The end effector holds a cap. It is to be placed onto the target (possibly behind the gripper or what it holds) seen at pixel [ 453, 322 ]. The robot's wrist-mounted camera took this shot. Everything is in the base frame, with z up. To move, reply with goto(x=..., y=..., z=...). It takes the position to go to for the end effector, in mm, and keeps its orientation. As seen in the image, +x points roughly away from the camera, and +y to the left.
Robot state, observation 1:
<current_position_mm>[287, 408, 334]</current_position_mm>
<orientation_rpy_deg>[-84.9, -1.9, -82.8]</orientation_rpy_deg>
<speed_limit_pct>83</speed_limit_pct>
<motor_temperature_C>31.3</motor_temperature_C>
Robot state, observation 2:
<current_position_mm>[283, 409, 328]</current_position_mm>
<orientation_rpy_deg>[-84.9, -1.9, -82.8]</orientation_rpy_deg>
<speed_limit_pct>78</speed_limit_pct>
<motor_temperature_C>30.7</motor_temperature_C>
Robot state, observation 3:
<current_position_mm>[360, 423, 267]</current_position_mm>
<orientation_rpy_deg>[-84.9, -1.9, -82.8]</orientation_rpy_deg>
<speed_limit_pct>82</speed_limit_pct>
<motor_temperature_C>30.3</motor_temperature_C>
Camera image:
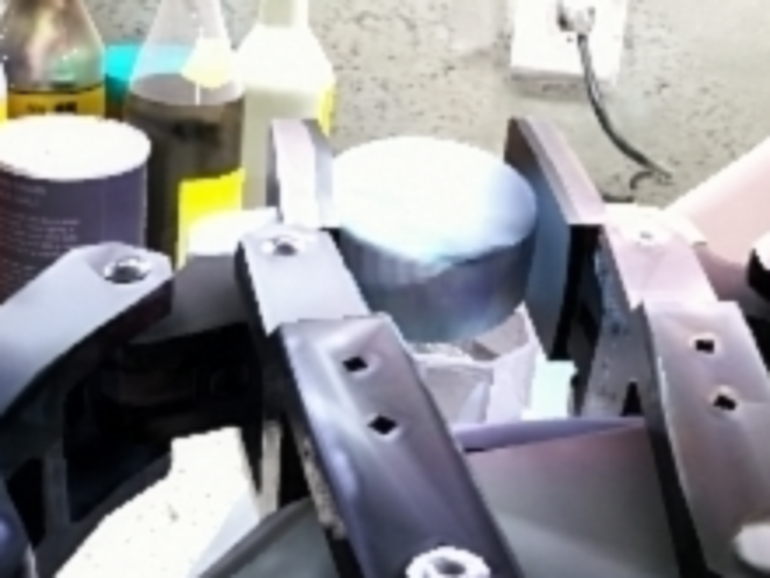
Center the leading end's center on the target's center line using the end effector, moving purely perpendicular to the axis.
goto(x=359, y=417, z=267)
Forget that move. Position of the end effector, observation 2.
[283, 409, 328]
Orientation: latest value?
[-84.9, -1.9, -82.8]
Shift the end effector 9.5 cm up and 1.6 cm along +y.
goto(x=360, y=439, z=362)
